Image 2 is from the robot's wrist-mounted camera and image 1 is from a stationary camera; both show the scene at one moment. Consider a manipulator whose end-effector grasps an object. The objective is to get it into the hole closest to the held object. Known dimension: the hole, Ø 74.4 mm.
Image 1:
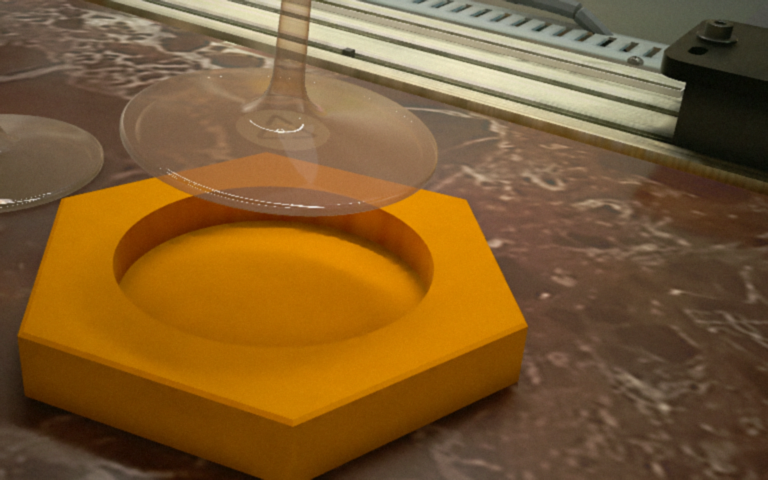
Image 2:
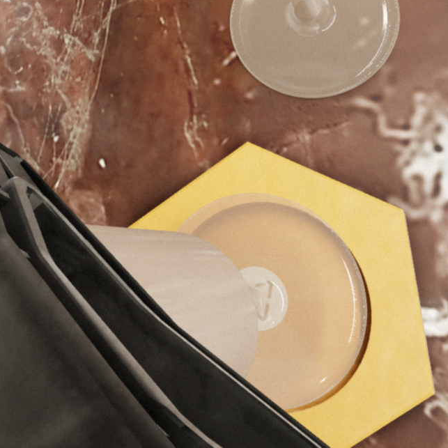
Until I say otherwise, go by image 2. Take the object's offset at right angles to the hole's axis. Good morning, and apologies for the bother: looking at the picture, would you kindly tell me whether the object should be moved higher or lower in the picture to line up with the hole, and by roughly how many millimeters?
Lower, by 1.0 mm

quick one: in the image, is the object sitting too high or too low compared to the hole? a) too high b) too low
a

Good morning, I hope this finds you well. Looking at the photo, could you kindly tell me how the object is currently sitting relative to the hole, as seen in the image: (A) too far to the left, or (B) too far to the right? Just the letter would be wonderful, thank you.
B

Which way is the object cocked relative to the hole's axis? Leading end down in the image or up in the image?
up

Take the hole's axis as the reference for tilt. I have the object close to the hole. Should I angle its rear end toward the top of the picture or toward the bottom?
Top
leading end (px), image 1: (282, 137)
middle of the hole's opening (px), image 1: (276, 255)
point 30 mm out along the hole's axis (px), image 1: (279, 137)
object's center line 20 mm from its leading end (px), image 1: (291, 52)
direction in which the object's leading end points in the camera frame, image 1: [-0.15, 0.85, 0.51]
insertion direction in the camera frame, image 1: [-0.08, 0.87, 0.48]
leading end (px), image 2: (257, 298)
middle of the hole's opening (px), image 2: (264, 303)
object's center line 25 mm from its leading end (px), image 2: (242, 302)
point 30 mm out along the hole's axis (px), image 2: (248, 300)
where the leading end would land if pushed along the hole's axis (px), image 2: (272, 300)
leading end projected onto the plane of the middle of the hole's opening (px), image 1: (279, 248)

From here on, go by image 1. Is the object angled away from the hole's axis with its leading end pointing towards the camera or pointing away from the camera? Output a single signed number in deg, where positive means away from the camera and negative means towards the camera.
3

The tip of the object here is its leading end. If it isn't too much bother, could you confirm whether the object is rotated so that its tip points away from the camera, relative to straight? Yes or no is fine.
Yes
